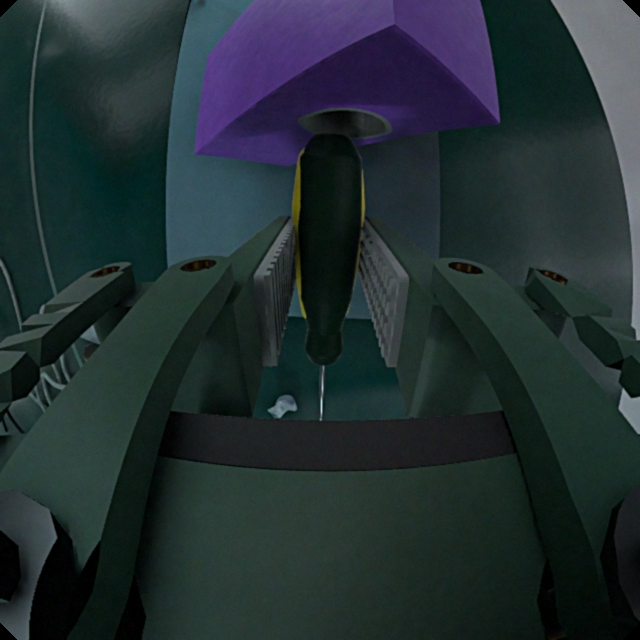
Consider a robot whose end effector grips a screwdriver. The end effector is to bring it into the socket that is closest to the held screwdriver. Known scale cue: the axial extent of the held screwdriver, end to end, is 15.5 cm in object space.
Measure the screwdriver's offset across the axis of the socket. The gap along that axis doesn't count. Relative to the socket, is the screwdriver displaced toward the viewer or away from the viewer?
Away from the viewer

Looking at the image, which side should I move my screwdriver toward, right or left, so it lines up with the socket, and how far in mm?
Right, 5.1 mm

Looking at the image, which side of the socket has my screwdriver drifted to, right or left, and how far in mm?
Left, 5.1 mm

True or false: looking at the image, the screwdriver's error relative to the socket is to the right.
False

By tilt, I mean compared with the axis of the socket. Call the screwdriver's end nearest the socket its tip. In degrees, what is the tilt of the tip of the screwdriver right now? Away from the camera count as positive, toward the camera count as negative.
-9°

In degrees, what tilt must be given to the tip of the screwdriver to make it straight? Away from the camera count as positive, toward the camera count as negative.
+9°
